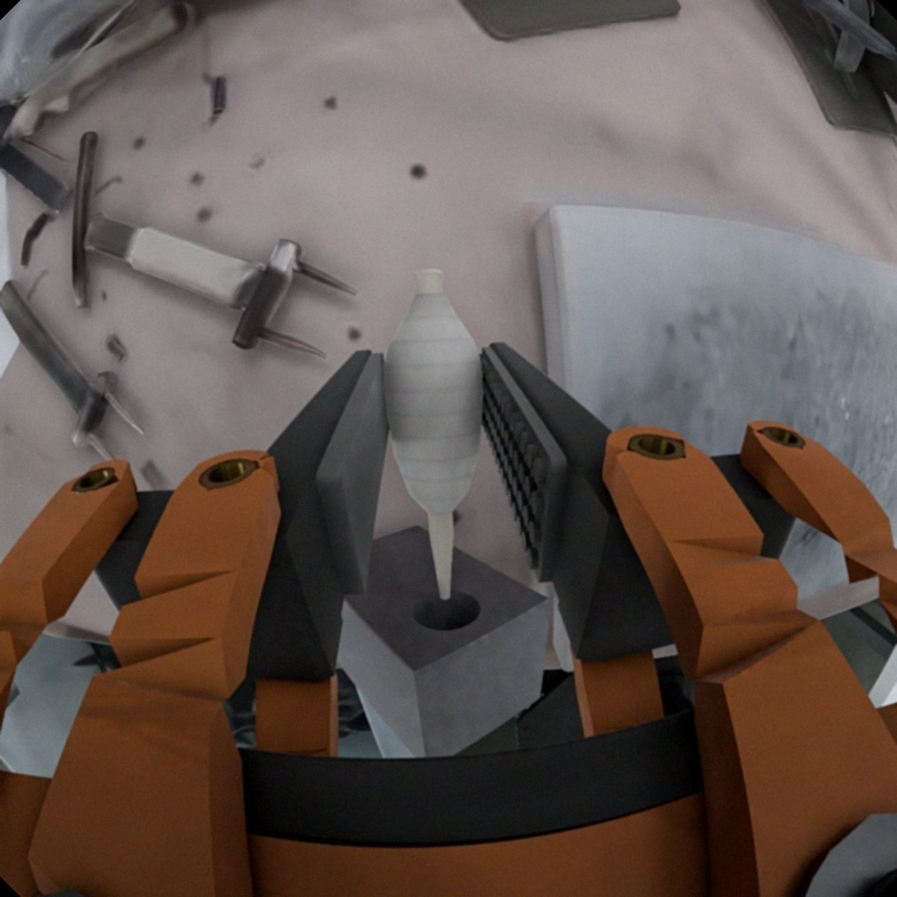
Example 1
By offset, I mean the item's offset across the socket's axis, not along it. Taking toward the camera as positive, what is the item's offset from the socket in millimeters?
-3.0 mm
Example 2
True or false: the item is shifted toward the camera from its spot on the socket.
False
